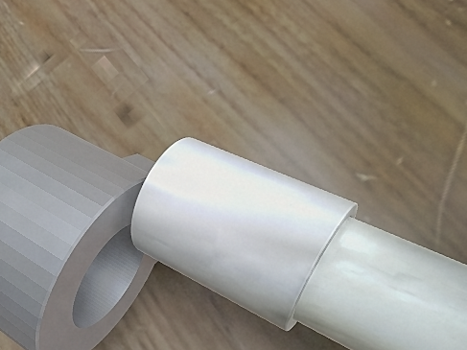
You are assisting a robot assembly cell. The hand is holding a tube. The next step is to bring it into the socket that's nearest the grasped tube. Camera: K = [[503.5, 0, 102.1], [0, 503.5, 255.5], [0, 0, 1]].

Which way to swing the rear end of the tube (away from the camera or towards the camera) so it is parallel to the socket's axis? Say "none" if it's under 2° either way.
away

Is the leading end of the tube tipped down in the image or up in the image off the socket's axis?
down

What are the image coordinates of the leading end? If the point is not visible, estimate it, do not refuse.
(167, 196)

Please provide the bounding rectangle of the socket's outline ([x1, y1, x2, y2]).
[72, 223, 146, 328]

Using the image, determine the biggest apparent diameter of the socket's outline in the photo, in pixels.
121 px

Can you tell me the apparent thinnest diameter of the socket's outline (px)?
44 px

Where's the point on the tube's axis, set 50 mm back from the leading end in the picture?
(347, 281)

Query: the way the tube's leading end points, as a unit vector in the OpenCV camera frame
[-0.77, -0.45, 0.46]

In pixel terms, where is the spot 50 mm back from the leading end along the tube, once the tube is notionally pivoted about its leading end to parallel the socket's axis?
(343, 288)

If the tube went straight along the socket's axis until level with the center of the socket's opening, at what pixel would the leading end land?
(155, 190)

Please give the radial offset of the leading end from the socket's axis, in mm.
27.7 mm

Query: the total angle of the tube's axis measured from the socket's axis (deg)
4°
